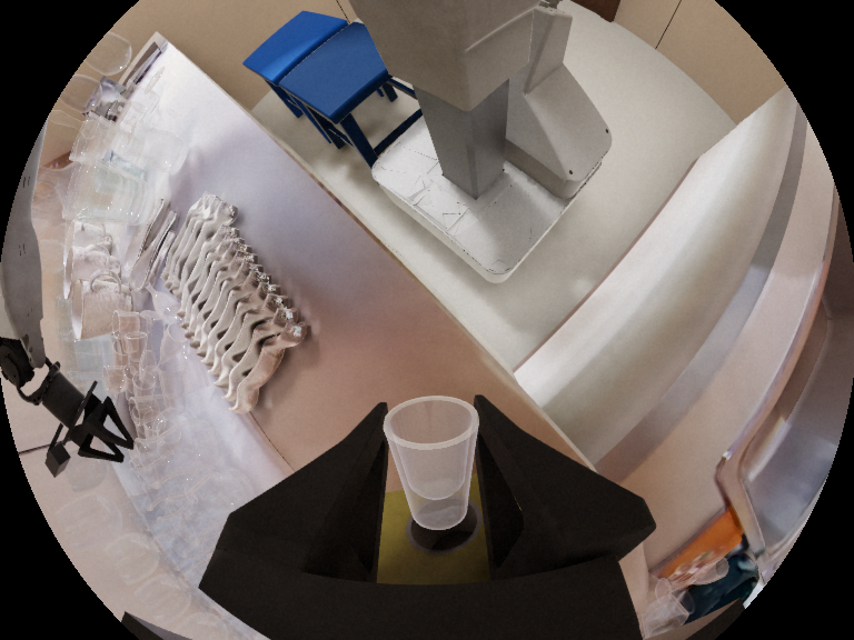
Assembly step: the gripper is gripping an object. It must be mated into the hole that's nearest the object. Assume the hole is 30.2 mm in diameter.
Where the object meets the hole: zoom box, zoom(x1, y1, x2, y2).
zoom(310, 340, 550, 580)
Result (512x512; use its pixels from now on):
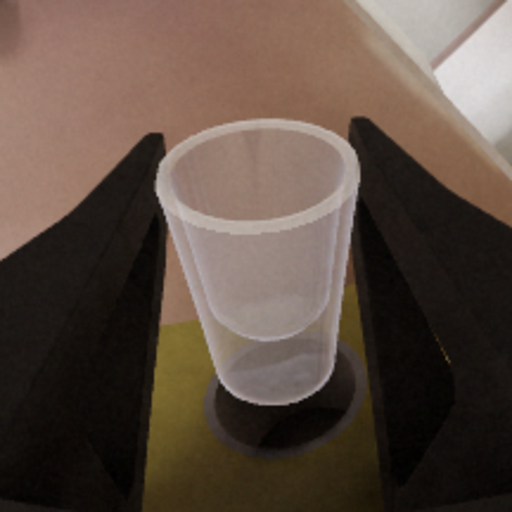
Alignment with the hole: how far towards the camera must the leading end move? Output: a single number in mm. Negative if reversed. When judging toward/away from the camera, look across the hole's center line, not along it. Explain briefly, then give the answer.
Leading end at (275, 363), hole at (283, 390)
Gap along the axis ≈ 5.7 mm
Pushed straight in, it lands at (281, 377)
Its miss has a component of 12.5 px farther from the camera
Scale that way ≈ 3.49 px/mm
Offset = 12.5 / 3.49 = 3.6 mm
Answer: 3.6
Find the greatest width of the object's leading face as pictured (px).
118 px
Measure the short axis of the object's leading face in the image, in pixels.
85 px
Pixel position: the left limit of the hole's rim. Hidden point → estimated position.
(215, 415)
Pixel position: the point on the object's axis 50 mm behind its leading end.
(257, 169)
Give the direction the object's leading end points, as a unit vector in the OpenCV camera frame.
[0.08, 0.97, 0.23]
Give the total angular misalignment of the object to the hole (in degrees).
11°
